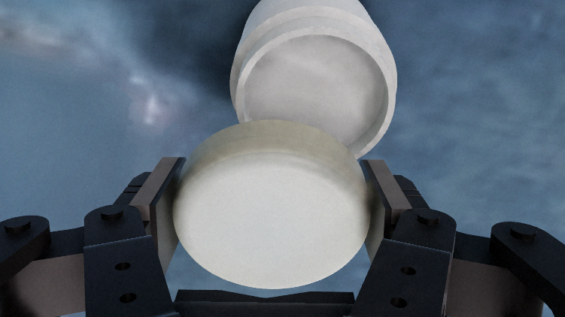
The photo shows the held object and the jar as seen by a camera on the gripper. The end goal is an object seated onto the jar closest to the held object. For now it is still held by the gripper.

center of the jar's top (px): (315,104)
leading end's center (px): (272,195)
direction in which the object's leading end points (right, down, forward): [0.01, -0.53, 0.85]
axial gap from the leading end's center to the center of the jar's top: 3.4 mm
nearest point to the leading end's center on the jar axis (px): (315,109)
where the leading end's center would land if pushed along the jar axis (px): (272,188)
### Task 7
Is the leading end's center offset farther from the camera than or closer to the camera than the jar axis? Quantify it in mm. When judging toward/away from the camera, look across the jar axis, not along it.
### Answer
farther, 28.2 mm
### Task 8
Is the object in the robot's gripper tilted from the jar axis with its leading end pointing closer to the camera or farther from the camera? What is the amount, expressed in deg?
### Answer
closer, 6.0°
